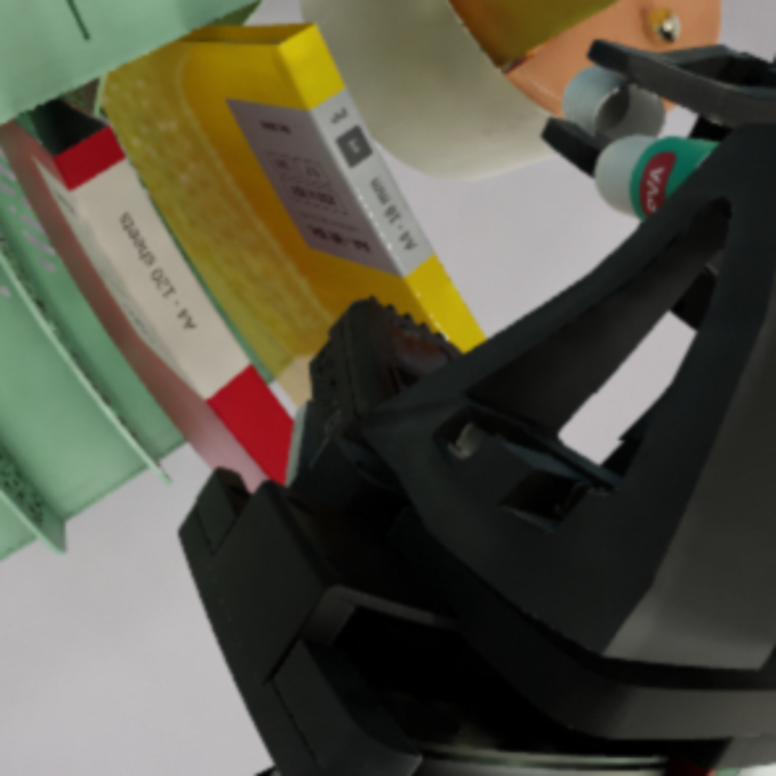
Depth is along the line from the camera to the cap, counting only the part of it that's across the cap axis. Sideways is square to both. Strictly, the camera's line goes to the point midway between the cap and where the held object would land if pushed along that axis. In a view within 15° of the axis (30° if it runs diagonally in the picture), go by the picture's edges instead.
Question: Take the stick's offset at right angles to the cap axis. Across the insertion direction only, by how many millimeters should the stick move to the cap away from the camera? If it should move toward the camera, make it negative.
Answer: +4.2 mm
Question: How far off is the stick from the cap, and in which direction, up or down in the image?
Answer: 9.6 mm down
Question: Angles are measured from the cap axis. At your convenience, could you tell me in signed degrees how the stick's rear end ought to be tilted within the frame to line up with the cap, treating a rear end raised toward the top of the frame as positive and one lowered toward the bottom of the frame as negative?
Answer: -14.8°
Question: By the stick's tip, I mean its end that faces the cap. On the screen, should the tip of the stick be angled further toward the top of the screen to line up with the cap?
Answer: Yes
